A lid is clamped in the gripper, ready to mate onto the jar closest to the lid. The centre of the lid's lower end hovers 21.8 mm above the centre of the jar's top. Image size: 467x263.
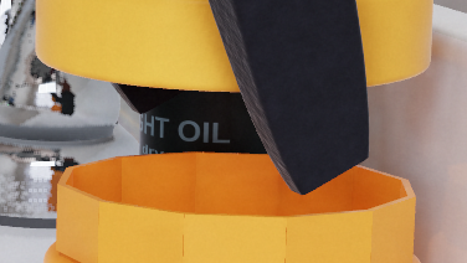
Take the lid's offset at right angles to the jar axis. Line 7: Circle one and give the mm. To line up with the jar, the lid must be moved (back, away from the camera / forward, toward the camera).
Forward, toward the camera, 7 mm
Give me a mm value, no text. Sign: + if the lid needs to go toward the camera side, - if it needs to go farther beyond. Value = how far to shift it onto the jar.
7
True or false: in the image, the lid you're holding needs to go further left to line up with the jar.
False
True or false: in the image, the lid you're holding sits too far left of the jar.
True
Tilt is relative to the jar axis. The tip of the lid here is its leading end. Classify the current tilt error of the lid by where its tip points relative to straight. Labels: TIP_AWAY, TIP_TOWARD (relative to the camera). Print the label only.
TIP_AWAY
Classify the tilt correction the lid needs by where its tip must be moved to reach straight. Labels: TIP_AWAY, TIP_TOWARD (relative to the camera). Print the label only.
TIP_TOWARD
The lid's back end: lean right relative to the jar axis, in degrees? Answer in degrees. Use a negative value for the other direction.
-1
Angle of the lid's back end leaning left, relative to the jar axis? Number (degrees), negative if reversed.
+1
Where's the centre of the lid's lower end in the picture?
[233, 59]
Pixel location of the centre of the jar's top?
[237, 181]
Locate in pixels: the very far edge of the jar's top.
[237, 151]
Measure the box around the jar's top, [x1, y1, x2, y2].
[59, 151, 415, 216]
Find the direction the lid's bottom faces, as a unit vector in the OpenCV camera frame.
[-0.03, 0.98, 0.17]
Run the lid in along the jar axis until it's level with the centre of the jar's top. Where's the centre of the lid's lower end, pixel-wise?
[228, 173]
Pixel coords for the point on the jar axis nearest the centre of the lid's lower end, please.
[241, 65]
